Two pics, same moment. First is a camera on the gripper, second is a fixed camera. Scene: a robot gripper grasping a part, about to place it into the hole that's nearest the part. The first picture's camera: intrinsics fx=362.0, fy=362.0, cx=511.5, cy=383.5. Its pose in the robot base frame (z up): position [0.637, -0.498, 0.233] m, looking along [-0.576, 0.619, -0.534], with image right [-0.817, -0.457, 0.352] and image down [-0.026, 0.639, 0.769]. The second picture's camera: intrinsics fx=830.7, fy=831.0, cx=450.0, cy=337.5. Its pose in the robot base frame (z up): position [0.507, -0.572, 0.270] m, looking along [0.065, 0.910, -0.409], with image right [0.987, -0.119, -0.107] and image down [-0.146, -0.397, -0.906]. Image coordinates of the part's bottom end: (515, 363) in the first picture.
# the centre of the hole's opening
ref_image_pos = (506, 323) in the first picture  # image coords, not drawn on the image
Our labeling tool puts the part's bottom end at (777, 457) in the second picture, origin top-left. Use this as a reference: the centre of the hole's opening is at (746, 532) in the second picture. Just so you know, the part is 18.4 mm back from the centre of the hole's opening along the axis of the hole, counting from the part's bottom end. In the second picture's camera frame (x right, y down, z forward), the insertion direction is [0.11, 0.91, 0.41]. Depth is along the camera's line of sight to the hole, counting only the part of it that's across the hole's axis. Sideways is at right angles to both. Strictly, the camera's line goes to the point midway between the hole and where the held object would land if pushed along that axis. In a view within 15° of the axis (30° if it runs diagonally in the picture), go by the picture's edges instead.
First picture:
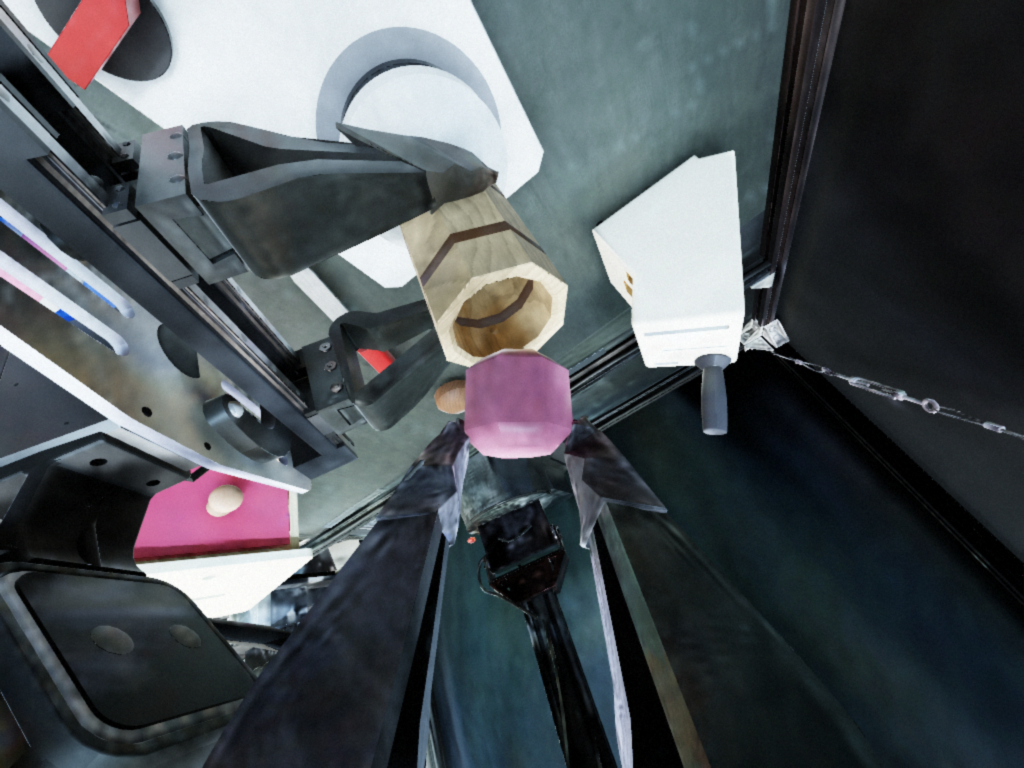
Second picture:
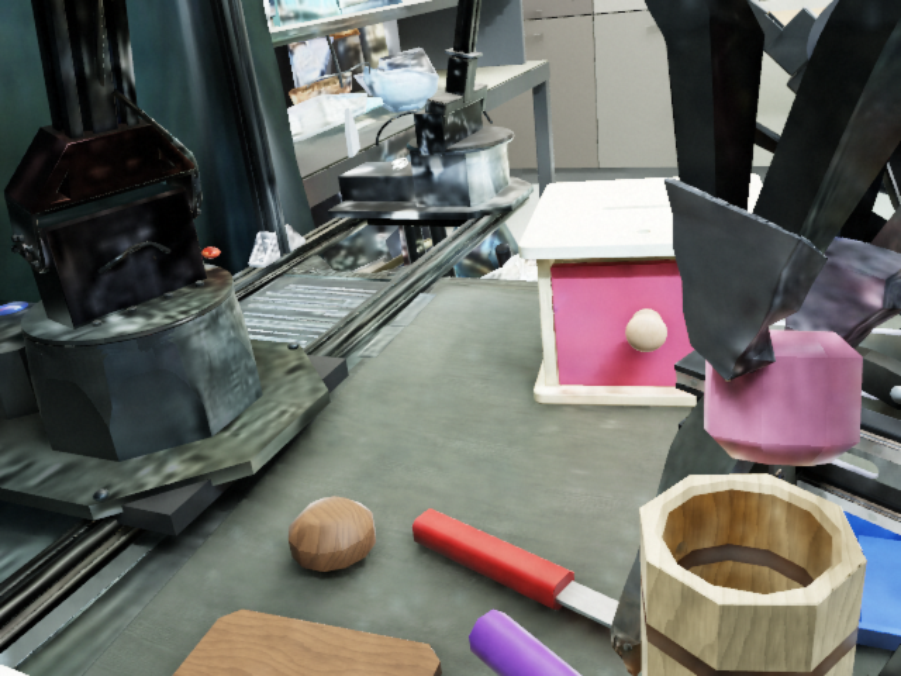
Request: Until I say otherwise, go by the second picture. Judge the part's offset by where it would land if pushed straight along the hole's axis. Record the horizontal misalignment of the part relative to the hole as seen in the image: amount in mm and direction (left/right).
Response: 5.0 mm right
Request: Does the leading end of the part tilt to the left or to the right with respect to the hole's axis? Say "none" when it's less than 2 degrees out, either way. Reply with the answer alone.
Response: none
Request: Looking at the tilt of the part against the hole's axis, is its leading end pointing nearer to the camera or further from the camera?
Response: Nearer
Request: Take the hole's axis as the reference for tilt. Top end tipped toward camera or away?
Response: away
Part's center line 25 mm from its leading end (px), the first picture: (518, 452)
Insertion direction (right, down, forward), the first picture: [-0.35, -0.77, 0.53]
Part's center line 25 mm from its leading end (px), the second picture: (781, 330)
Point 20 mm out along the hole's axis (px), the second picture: (750, 451)
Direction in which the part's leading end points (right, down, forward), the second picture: [-0.02, 1.00, 0.03]
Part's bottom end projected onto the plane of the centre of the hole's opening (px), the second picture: (772, 532)
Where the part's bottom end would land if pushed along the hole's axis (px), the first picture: (494, 319)
